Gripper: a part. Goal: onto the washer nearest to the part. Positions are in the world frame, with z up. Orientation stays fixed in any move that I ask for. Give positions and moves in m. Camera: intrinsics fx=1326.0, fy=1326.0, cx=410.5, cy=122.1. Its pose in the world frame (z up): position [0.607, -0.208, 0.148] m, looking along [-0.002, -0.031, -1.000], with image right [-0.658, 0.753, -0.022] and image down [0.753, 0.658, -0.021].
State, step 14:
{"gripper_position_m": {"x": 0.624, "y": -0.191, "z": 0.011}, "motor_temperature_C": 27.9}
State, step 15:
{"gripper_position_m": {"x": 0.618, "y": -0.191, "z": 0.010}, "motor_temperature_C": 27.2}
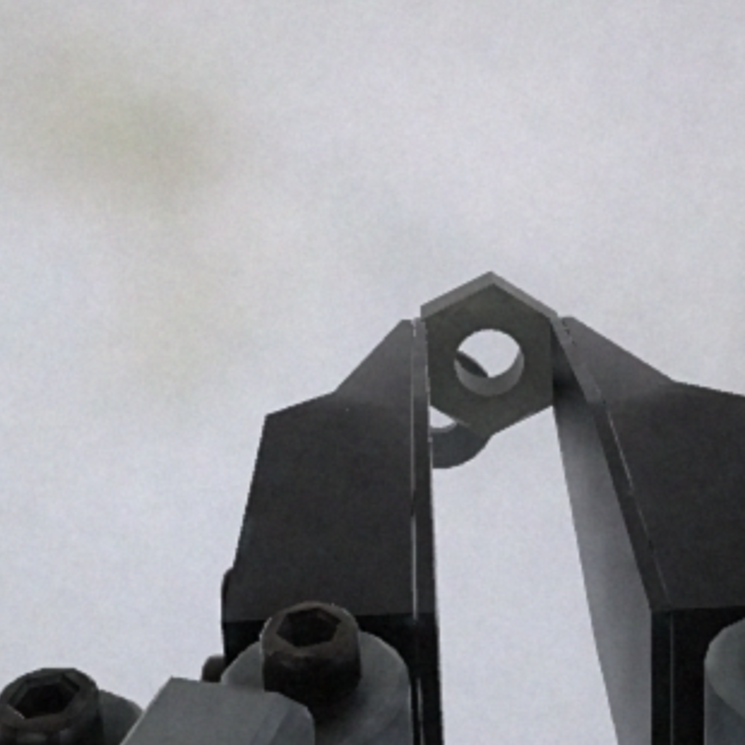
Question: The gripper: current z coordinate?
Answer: 0.010 m
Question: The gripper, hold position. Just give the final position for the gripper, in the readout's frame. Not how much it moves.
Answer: {"x": 0.618, "y": -0.191, "z": 0.010}
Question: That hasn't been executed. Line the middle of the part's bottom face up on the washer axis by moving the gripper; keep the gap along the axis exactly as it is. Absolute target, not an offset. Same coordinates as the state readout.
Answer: {"x": 0.627, "y": -0.189, "z": 0.010}
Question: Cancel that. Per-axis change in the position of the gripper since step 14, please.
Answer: {"x": -0.006, "y": 0.000, "z": -0.001}
